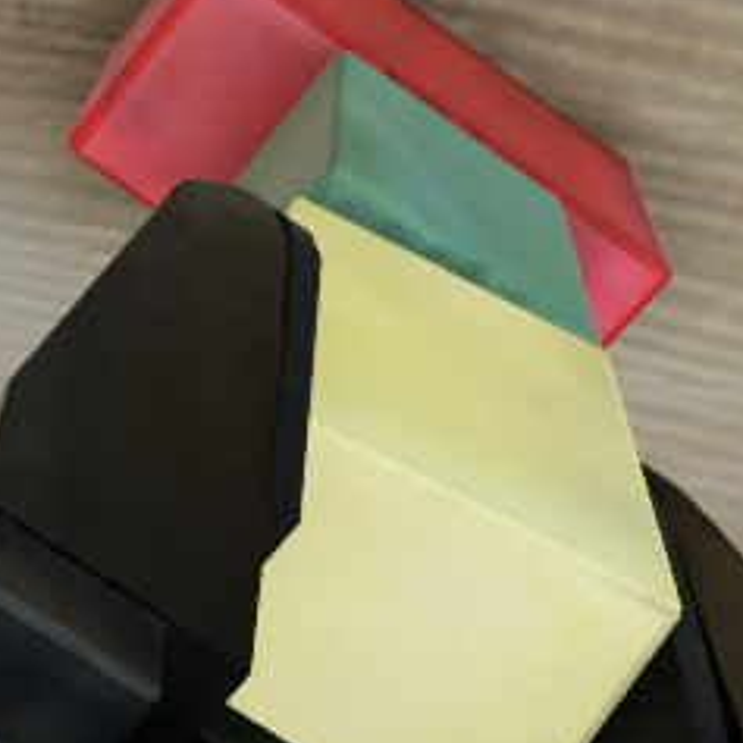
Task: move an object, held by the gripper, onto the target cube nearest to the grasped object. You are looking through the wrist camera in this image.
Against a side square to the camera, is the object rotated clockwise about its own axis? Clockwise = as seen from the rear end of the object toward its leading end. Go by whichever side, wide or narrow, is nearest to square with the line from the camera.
yes

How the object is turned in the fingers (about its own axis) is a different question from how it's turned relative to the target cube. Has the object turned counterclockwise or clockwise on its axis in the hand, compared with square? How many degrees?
7° counterclockwise

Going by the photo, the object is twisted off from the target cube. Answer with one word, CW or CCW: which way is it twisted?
CCW

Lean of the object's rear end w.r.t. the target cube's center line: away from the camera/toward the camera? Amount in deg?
0°

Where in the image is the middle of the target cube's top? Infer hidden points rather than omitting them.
(370, 380)

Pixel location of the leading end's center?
(370, 406)

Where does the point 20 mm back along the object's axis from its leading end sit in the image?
(370, 567)

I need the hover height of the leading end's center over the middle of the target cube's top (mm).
5

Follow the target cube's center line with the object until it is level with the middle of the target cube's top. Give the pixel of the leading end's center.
(370, 372)
